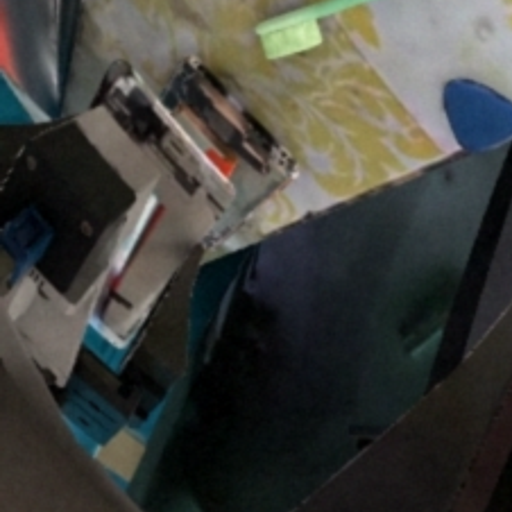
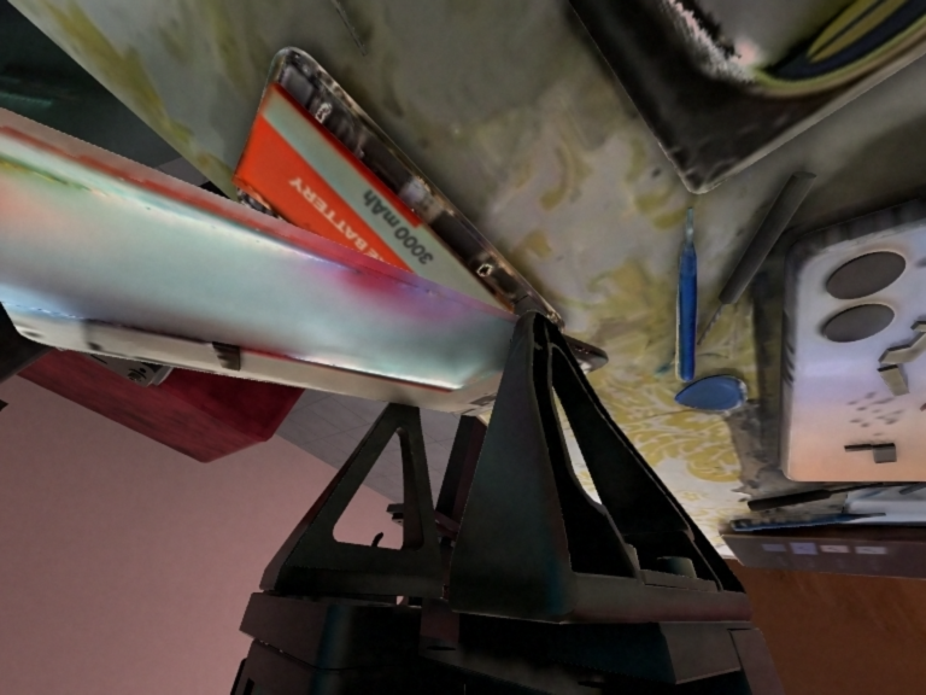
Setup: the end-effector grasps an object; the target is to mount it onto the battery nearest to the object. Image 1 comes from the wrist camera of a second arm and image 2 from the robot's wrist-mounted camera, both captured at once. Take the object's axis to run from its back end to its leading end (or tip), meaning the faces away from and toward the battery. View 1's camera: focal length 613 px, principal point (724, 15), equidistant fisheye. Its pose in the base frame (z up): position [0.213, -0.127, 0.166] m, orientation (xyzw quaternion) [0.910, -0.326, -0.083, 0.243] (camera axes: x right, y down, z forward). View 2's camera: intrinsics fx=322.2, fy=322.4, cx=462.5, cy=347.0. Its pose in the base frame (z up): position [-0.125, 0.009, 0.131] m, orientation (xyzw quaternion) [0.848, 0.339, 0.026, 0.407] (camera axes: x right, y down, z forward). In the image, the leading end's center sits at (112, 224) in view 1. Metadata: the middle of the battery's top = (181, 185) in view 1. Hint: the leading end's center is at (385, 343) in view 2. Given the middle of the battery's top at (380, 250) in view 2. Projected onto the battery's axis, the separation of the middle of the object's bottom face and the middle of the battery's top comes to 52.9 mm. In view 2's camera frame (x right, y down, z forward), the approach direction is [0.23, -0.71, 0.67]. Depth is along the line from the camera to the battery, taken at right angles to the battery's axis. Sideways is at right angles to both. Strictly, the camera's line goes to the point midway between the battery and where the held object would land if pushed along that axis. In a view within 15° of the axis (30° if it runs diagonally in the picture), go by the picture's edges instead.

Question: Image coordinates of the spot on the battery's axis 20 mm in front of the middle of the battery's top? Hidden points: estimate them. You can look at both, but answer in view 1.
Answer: (162, 210)
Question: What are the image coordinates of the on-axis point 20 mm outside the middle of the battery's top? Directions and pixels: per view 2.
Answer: (360, 275)
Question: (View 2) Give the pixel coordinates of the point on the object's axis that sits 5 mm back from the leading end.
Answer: (384, 357)
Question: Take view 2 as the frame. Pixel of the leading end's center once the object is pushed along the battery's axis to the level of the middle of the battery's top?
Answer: (432, 259)
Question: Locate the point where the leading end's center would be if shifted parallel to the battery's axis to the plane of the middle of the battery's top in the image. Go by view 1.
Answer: (168, 153)
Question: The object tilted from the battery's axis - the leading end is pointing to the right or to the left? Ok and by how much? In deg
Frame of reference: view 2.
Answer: Left, 24 degrees
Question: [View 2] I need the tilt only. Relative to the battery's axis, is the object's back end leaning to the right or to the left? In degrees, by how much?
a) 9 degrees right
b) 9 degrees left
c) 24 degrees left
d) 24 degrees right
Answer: d
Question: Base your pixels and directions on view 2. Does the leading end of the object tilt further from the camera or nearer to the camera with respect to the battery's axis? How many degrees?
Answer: Nearer, 1 degree
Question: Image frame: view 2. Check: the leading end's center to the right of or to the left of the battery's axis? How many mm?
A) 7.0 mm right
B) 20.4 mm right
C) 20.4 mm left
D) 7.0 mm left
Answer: B
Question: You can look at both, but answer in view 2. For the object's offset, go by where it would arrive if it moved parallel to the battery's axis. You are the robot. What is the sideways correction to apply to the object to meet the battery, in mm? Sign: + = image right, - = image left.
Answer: -20.4 mm
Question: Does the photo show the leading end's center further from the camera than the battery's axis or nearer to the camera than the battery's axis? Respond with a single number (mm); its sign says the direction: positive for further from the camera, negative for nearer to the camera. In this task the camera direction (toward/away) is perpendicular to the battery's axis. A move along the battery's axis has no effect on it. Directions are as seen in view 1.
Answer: -18.0
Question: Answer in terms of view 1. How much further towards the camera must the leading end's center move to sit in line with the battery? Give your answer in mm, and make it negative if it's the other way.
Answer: -18.0
